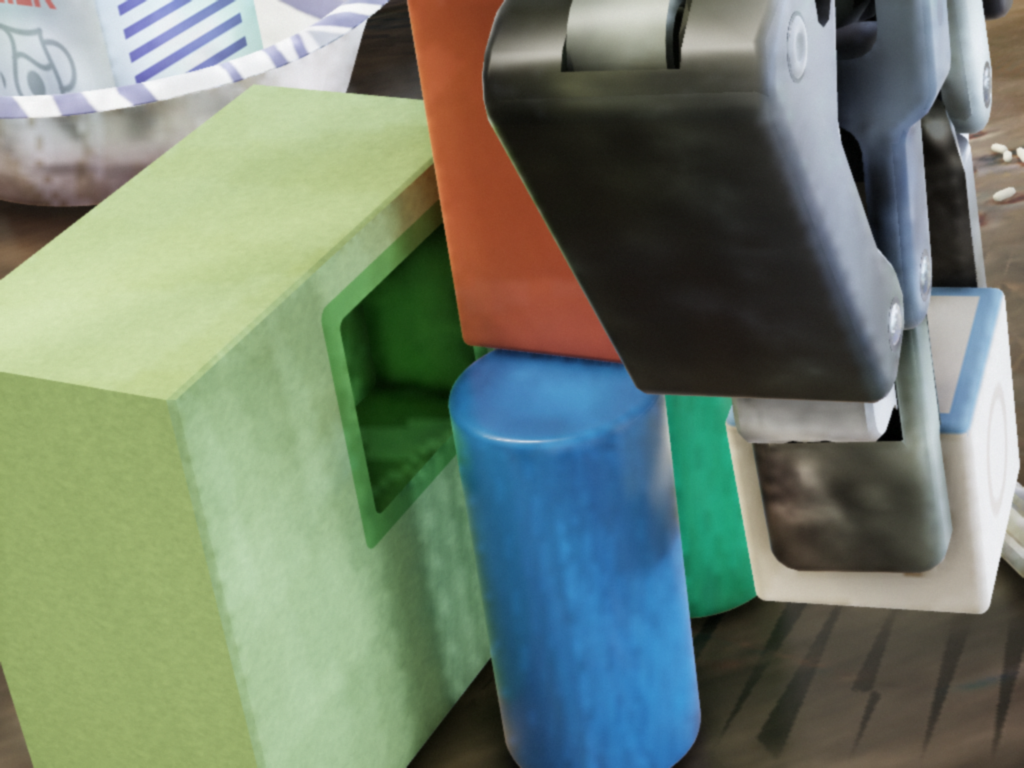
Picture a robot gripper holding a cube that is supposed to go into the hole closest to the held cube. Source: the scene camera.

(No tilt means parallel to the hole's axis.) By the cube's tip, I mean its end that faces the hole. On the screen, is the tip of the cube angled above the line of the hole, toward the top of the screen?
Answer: No

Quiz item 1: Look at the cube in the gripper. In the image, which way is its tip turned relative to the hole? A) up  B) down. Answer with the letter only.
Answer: B

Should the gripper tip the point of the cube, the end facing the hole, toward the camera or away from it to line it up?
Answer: Away from it

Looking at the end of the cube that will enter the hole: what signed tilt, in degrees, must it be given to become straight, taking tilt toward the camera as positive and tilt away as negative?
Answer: -6°

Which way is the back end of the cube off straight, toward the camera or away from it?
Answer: Away from the camera, by 6°.

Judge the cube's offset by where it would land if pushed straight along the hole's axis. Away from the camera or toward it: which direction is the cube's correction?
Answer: Toward the camera.

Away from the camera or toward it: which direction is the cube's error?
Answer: Away from the camera.

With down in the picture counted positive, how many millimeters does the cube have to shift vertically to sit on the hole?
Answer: -3 mm

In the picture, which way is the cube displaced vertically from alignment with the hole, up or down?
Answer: Down
